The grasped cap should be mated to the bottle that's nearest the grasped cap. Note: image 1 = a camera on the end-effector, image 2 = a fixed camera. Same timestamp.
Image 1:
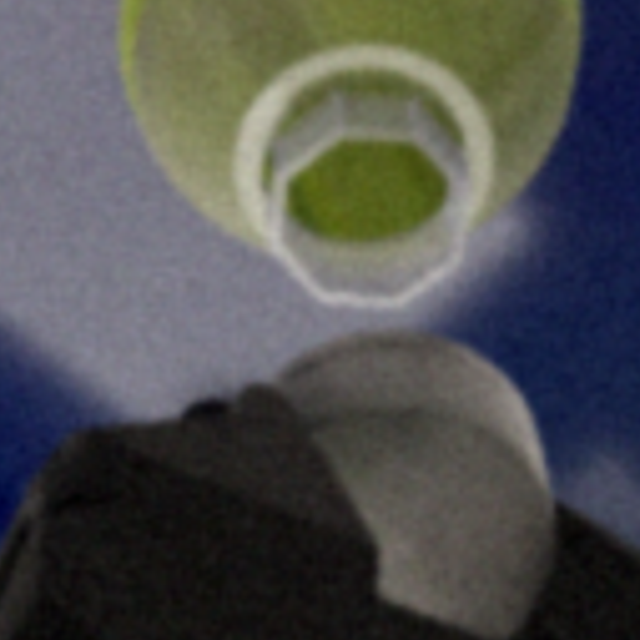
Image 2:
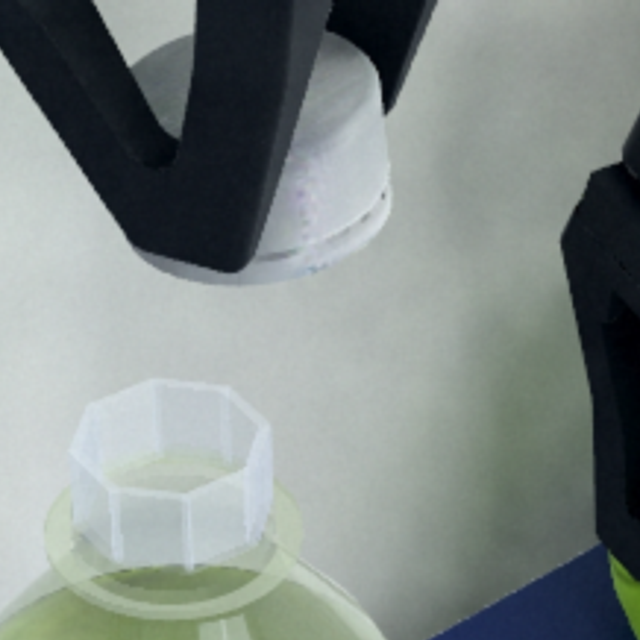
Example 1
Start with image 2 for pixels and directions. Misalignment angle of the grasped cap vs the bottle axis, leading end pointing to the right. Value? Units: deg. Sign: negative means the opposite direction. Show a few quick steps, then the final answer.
Leading end at (256, 207)
10 mm back along its center line: (247, 133)
If it were straight, that would be at (254, 133)
The difference has a component of 6.5 px to the left
At about 8.91 px/mm, that's 6.5 / 8.91 = 0.7 mm
Its tail end leans asin(0.7 / 10) = 4° that way, so its leading end points to the right
Final answer: 4

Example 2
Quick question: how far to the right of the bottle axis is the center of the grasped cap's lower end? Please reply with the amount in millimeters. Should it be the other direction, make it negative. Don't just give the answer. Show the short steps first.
Leading end at (256, 207), bottle at (169, 438)
Gap along the axis ≈ 33.7 mm
Pushed straight on, it lands at (264, 440)
Its miss has a component of 94.9 px to the right
Scale that way ≈ 8.31 px/mm
Offset = 94.9 / 8.31 = 11.4 mm
Final answer: 11.4

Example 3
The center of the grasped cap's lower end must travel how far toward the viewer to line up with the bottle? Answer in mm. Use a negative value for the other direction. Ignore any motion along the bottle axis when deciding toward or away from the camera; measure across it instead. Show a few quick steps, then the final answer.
Image 2: leading end at (256, 207), bottle at (169, 438)
Image 1: leading end at (387, 465), bottle at (368, 218)
Let g be the gap along the axis, d the offset away from image 2's camera, and s the offset to the right in image 2
s ≈ 11.4 mm
In image 2 it looks 25.8 mm out along the axis: 0.79 g + 0.61 d - 0.01 s = 25.8
In image 1 it looks -0.5 mm across the axis (right is positive): 1.0 d + 0.06 s = -0.5
Solving: g = 33.7 mm, d = -1.2 mm
Final answer: -1.2

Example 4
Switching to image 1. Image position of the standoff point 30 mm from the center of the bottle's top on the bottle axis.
(381, 350)

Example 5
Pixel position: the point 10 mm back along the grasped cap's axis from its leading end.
(392, 516)

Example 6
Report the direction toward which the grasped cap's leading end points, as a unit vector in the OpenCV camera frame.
[0.06, -0.37, 0.93]

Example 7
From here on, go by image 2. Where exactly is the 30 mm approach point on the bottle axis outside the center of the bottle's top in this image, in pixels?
(157, 232)

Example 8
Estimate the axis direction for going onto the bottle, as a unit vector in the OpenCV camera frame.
[0.05, 0.77, 0.64]

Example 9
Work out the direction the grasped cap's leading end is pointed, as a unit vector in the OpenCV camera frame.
[0.12, 0.77, 0.63]

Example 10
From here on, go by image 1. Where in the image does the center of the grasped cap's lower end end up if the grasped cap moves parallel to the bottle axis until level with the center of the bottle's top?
(372, 304)

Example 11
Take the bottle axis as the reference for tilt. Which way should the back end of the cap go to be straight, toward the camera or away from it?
Away from the camera, by 4°.

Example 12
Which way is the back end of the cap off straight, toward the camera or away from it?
Toward the camera, by 4°.
